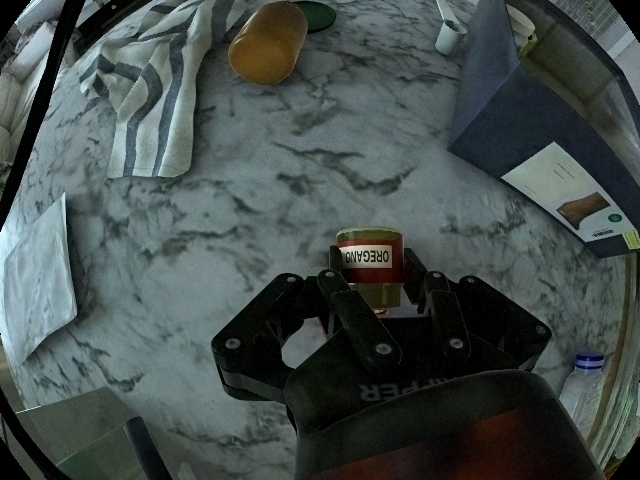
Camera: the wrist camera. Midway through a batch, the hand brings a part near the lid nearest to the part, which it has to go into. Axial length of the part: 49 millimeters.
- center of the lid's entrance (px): (353, 313)
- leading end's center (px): (369, 306)
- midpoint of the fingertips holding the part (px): (368, 258)
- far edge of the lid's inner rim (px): (354, 309)
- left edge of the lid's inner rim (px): (322, 316)
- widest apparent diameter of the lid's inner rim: 62 px
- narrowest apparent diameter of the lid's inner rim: 8 px
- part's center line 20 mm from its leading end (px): (369, 275)
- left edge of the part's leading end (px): (338, 306)
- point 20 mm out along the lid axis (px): (350, 282)
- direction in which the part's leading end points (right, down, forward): [-0.01, 0.98, -0.18]
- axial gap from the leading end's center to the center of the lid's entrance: 3.3 mm
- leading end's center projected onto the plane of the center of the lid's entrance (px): (370, 311)
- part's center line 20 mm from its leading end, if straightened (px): (366, 275)
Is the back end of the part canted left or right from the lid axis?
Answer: right
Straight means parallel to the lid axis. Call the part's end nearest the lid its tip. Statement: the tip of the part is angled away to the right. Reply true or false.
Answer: false
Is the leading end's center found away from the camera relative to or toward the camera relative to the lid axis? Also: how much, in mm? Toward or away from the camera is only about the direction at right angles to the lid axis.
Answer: Hard to tell from this view: somewhere between 16.0 mm toward and 6.0 mm away. A closer look or another angle would help.
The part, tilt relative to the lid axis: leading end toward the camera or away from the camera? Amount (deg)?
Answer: 1° toward
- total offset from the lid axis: 10.6 mm
